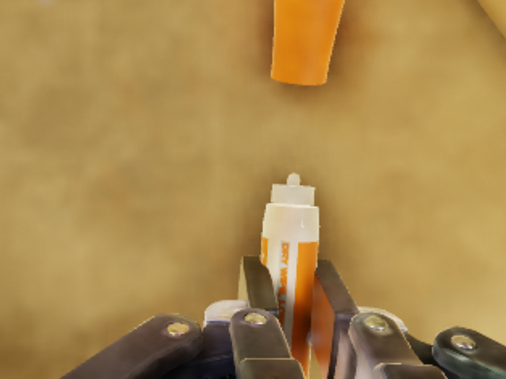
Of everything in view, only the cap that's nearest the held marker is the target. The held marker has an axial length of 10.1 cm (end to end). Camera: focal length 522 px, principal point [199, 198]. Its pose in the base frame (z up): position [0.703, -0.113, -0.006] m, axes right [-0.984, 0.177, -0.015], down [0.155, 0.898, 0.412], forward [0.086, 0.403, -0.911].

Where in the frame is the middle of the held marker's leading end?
[294, 173]
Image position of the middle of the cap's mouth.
[298, 78]
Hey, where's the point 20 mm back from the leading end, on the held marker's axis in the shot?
[289, 238]
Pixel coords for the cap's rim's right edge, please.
[323, 81]
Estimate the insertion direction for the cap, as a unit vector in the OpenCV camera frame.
[0.06, -0.91, -0.42]
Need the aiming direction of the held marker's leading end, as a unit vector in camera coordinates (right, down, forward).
[0.06, -1.00, -0.06]
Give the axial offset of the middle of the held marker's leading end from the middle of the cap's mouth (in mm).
28.5
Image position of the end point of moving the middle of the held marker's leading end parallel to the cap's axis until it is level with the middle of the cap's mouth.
[307, 79]
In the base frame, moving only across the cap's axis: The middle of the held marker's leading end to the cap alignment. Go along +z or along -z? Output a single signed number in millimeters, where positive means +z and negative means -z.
-0.4
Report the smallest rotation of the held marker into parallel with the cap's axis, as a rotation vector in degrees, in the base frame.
[-21, 5, 0]
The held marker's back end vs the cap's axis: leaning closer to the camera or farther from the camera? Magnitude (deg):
20.7° closer
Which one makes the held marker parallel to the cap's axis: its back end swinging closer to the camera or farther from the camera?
Farther
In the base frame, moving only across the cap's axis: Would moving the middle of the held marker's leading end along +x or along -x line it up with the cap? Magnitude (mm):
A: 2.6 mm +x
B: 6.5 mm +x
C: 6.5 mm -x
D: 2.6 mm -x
A
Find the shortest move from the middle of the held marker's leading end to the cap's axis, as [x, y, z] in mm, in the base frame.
[2.6, -0.6, -0.4]
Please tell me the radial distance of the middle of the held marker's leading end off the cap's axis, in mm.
2.7
